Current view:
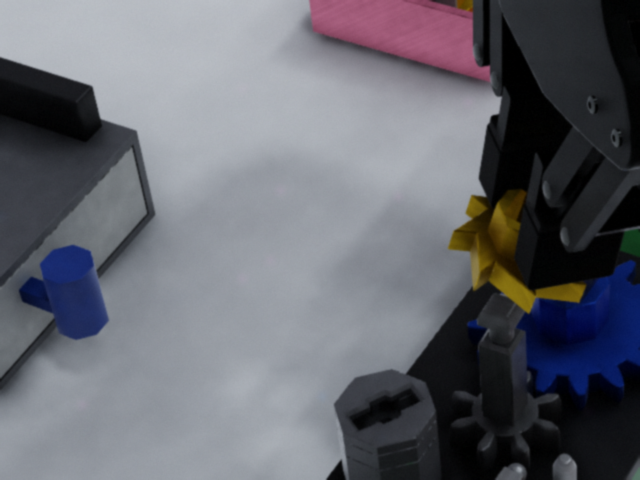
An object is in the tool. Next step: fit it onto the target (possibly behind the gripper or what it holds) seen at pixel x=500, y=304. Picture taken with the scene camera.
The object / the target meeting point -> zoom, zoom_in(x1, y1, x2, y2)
zoom_in(320, 110, 580, 370)
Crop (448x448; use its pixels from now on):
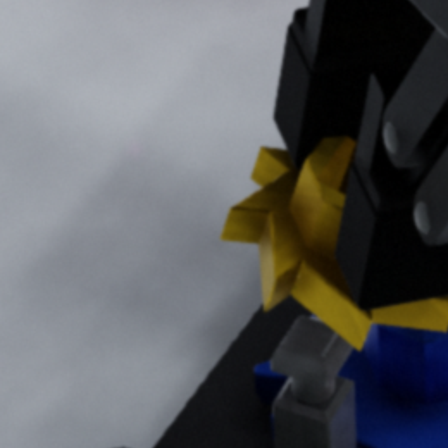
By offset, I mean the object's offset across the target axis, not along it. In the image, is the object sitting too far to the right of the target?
Yes
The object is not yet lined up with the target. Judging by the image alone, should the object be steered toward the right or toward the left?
Toward the left
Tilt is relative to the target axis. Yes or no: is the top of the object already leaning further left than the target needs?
no
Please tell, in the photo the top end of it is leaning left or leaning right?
right
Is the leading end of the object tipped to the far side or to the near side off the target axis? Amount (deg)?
Far side, 1 degree
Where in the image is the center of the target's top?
[311, 335]
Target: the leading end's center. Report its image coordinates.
[346, 255]
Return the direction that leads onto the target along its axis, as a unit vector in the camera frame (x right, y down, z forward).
[0.10, 0.71, 0.69]
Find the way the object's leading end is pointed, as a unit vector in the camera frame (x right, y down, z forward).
[-0.18, 0.68, 0.71]
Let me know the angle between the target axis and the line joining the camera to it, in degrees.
44 degrees
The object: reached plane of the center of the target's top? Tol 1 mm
No
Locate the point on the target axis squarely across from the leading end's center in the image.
[307, 253]
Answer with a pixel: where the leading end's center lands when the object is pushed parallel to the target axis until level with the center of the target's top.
[348, 337]
